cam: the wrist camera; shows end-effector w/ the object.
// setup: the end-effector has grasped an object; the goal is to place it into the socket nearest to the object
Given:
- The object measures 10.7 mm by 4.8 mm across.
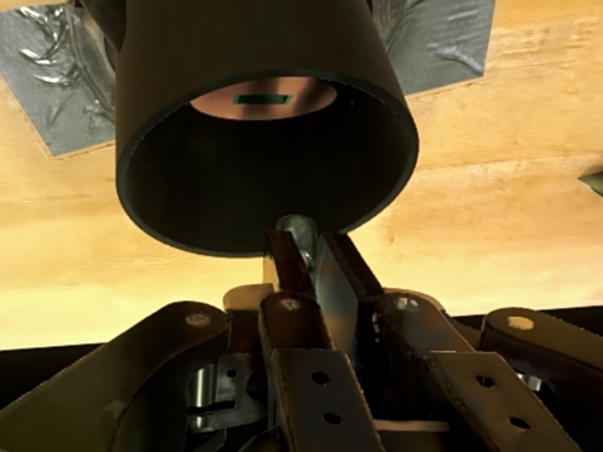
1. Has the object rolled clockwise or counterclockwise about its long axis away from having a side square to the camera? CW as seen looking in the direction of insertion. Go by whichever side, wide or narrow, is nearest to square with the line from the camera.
clockwise

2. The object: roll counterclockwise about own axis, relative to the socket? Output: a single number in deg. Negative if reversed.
-22
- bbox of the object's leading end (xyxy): [276, 213, 315, 217]

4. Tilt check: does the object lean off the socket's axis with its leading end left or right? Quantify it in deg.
0 degrees
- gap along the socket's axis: 34.2 mm

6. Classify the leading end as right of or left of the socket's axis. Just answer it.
right

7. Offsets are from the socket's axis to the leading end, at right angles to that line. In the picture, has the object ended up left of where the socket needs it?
No
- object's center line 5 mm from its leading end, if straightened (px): (296, 234)
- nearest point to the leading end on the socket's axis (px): (265, 217)
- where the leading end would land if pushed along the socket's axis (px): (291, 94)
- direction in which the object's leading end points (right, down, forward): [0.02, -0.98, 0.20]
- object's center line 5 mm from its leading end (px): (296, 234)
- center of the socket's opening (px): (262, 99)
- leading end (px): (296, 215)
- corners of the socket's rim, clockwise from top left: (239, 95), (289, 95), (284, 104), (236, 103)

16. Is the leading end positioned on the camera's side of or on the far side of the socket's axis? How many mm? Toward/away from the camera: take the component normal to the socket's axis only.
camera's side, 3.2 mm
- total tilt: 1 degree
